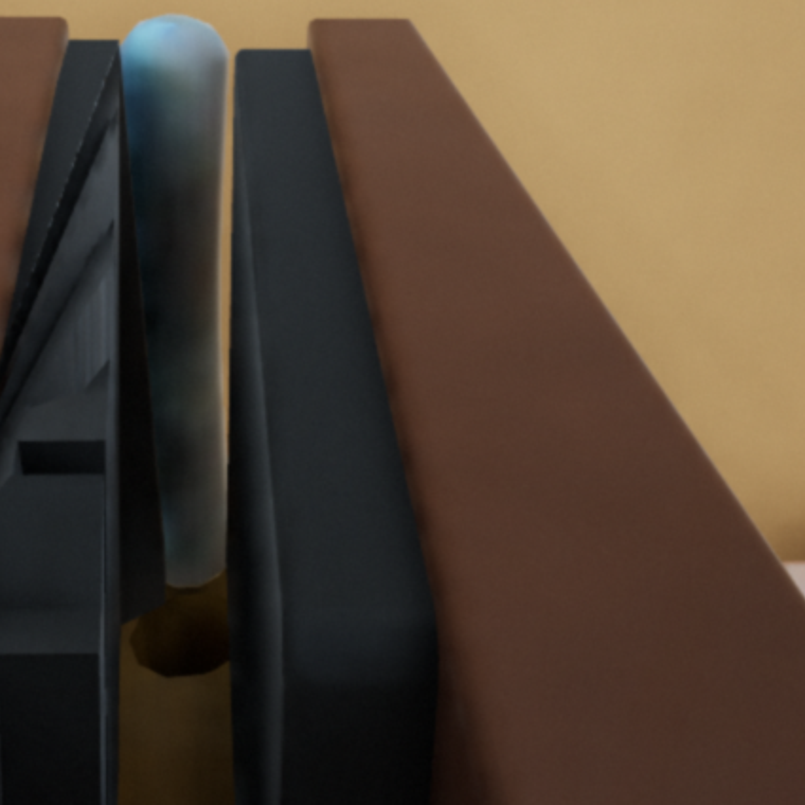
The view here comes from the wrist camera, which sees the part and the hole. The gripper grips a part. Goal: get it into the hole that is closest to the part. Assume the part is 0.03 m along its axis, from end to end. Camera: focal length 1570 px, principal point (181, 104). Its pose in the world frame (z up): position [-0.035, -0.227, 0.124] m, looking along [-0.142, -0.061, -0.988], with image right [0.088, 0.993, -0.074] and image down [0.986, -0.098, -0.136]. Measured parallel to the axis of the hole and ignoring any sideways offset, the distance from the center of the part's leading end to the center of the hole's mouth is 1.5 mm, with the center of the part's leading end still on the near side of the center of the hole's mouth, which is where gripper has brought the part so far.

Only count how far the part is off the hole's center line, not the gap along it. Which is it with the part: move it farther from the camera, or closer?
Move it closer to the camera, 3 mm.
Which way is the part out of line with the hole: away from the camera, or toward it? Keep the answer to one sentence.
It is out of line away from the camera.
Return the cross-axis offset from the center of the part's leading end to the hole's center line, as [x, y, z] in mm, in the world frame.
[1.6, 0.0, 2.4]
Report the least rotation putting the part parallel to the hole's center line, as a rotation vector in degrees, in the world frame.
[3, -1, 5]
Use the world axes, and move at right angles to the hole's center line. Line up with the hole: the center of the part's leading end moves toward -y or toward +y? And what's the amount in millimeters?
0 mm
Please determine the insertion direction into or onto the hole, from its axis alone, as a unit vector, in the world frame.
[0.84, 0.01, -0.55]
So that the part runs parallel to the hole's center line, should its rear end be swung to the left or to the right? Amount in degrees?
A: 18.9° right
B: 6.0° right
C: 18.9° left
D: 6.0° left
D
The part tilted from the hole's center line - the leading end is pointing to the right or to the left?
Left
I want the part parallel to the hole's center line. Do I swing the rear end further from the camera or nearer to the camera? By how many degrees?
Further, 1.8°
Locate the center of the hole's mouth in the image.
(190, 633)
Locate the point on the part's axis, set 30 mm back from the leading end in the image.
(173, 26)
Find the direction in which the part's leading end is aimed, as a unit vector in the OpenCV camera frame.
[0.02, 0.90, 0.44]
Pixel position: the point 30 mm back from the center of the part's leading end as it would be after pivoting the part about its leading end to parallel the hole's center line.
(98, 26)
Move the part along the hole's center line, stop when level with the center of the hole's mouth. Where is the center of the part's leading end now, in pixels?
(191, 592)
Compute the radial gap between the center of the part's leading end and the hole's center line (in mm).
3 mm
